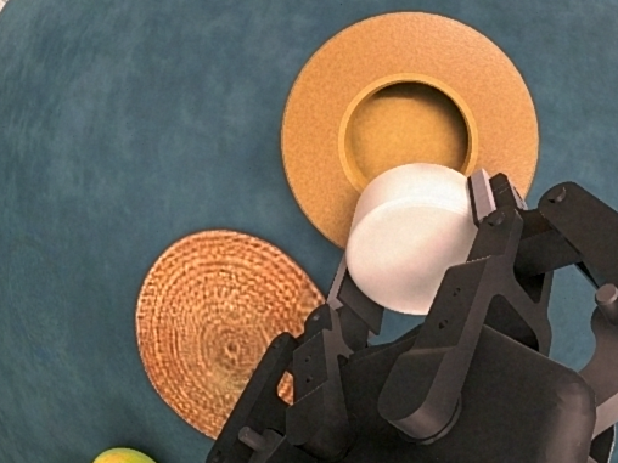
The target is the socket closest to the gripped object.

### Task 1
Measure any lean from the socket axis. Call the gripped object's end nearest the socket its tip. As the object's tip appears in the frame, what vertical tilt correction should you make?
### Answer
Tip tilted down
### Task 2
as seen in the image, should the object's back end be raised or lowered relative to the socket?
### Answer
it should be raised.
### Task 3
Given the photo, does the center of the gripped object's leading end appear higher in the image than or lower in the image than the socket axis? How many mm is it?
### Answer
Lower, 30.7 mm
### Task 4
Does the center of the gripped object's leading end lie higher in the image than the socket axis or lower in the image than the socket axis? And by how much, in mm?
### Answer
Lower, 30.7 mm
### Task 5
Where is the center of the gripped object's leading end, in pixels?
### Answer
(421, 222)
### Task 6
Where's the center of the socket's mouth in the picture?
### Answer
(407, 144)
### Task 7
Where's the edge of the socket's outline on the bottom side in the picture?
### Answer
(408, 207)
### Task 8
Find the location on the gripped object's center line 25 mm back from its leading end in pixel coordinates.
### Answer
(422, 262)
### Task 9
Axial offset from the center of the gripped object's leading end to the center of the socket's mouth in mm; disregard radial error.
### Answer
Hard to tell when looking along the axis: probably 4 to 22 mm. A side view would settle it.
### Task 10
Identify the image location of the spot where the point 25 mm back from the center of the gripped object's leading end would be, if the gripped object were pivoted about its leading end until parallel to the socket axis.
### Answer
(420, 243)
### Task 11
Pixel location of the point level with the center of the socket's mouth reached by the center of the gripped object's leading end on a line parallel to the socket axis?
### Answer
(422, 213)
